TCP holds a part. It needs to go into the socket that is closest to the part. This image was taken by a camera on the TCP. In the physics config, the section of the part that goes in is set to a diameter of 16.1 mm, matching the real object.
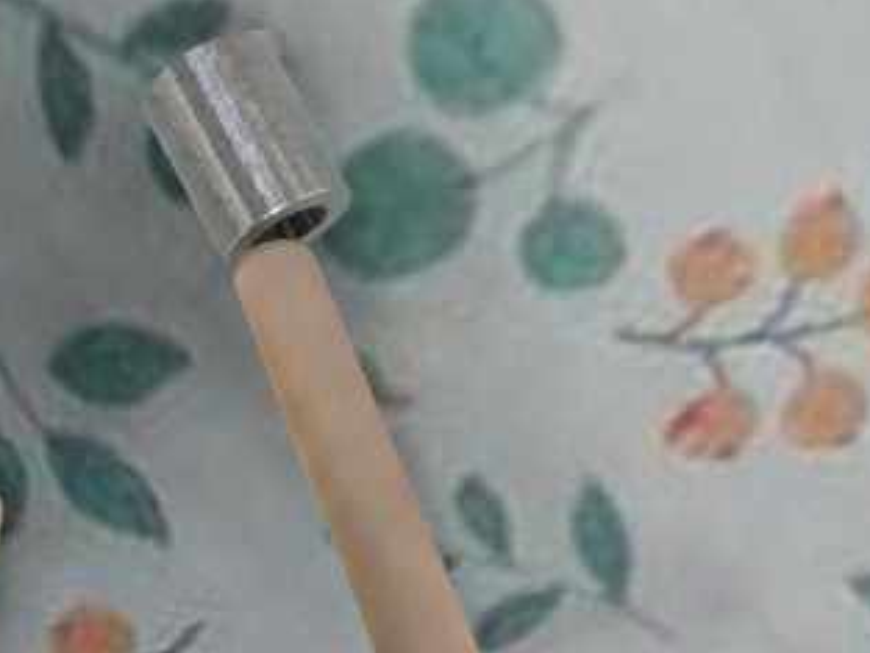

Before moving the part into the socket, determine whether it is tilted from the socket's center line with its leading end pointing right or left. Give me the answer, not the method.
Right
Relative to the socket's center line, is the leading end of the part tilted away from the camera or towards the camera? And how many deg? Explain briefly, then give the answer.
If it were straight, the part would be seen about 74° from end-on
It's seen about 54° from end-on
Its tail end leans 74 - 54 = 20° towards the camera, so its leading end points away from the camera
=> Away, 20°
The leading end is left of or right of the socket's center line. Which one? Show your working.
Leading end at (269, 255), socket at (289, 230)
Gap along the axis ≈ 3.2 mm
Pushed straight in, it lands at (261, 241)
Its miss has a component of 29.9 px left
Scale that way ≈ 5.17 px/mm
Offset = 29.9 / 5.17 = 5.8 mm
=> Left
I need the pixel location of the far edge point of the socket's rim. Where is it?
(295, 242)
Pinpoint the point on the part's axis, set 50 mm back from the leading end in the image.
(355, 475)
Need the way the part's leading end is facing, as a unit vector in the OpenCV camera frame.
[-0.34, -0.86, 0.38]
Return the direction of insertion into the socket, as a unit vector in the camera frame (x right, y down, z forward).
[-0.48, -0.88, 0.05]
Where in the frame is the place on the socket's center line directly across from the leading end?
(297, 244)
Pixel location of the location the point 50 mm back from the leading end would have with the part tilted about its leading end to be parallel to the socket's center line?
(392, 483)
